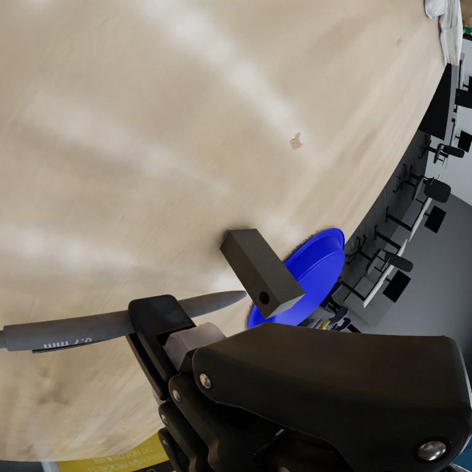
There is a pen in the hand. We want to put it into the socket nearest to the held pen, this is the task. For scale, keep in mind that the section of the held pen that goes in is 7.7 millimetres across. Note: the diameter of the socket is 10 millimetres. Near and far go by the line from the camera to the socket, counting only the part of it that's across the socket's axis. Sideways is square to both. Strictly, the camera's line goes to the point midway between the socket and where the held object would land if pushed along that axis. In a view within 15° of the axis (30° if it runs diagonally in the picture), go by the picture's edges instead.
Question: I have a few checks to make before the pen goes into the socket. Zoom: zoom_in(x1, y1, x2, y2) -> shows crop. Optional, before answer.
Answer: zoom_in(200, 230, 320, 350)
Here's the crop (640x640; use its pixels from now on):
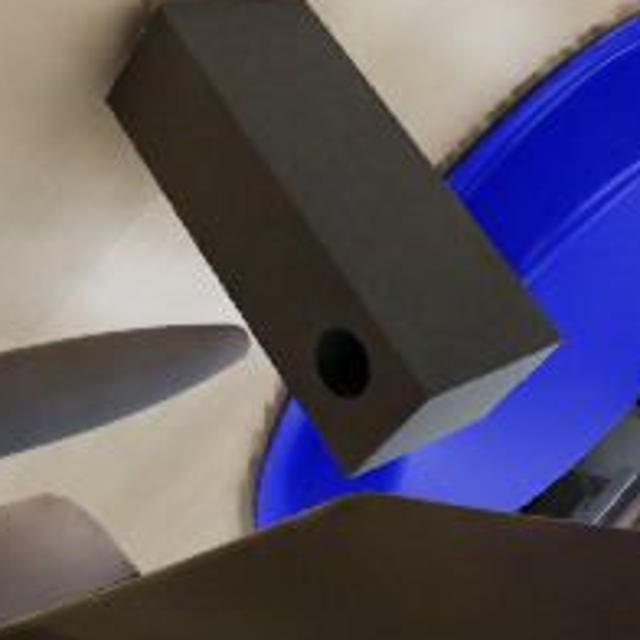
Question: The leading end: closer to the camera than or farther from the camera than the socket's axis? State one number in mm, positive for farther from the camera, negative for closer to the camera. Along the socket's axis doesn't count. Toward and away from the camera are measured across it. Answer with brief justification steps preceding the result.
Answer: Leading end at x=239, y=340, socket at x=342, y=363
Gap along the axis ≈ 22.3 mm
Pushed straight in, it lands at x=366, y=302
Its miss has a component of 42.0 px closer to the camera
Scale that way ≈ 5.33 px/mm
Offset = 42.0 / 5.33 = 7.9 mm
Answer: -7.9
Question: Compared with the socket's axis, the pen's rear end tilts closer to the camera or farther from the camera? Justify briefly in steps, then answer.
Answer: Leading end at x=239, y=340
30 mm back along its center line: x=52, y=393
If it were straight, that would be at x=25, y=400
The difference has a component of 24.5 px closer to the camera
At about 4.88 px/mm, that's 24.5 / 4.88 = 5.0 mm
Its rear end leans asin(5.0 / 30) = 10° that way, so its leading end points farther from the camera
Answer: Closer
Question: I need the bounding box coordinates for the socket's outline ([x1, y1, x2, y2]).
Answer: [315, 327, 369, 398]
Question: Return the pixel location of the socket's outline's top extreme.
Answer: x=330, y=328
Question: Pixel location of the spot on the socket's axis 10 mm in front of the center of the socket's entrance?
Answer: x=289, y=381
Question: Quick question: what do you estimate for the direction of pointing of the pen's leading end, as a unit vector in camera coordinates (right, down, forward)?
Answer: [0.66, 0.00, 0.76]
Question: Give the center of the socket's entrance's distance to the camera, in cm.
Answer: 16.9 cm
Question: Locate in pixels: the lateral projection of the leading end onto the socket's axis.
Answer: x=217, y=405
